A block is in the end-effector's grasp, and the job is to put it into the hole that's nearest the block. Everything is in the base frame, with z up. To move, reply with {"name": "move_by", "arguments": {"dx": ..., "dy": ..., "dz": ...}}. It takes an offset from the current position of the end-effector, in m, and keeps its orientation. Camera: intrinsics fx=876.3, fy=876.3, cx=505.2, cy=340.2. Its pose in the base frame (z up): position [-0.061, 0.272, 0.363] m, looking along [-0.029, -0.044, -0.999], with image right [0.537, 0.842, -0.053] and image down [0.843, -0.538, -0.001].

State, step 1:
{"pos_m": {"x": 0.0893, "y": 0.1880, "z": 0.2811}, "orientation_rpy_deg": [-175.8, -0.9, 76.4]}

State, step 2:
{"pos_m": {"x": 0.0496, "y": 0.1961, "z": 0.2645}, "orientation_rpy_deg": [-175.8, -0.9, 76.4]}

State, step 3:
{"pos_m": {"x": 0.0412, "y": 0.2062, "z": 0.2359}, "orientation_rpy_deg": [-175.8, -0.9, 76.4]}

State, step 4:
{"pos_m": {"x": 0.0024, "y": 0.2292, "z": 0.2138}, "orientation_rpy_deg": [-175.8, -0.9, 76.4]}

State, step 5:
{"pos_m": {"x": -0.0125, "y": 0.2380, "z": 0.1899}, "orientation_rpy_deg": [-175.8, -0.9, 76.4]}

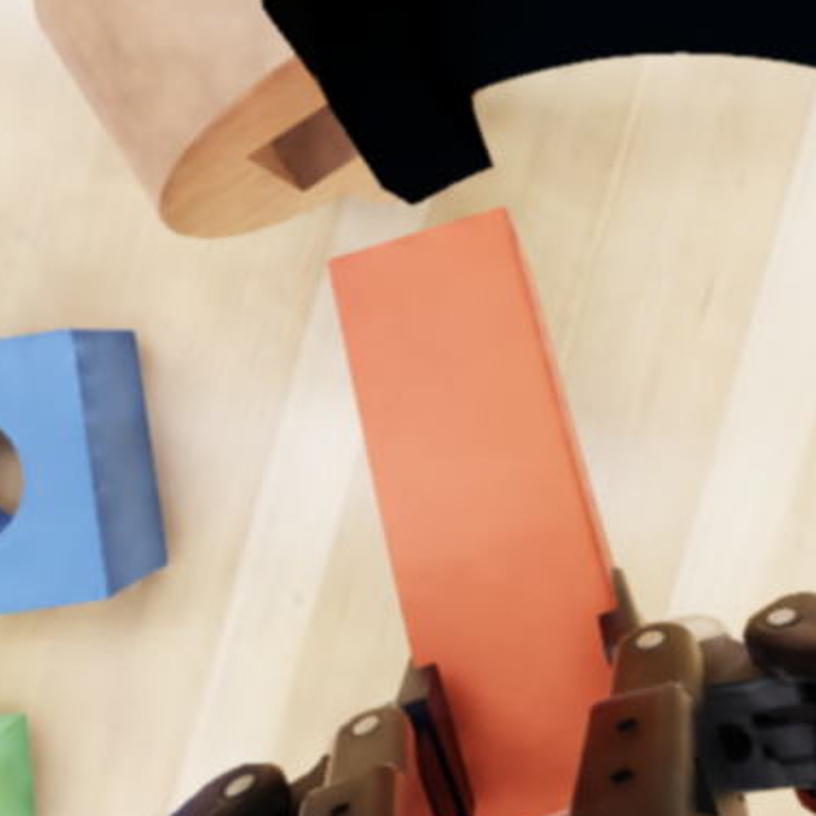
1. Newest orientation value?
[-175.8, -0.9, 76.4]

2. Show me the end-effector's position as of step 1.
{"x": 0.0893, "y": 0.1880, "z": 0.2811}

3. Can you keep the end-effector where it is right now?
{"name": "move_by", "arguments": {"dx": 0.0000, "dy": 0.0000, "dz": 0.0000}}
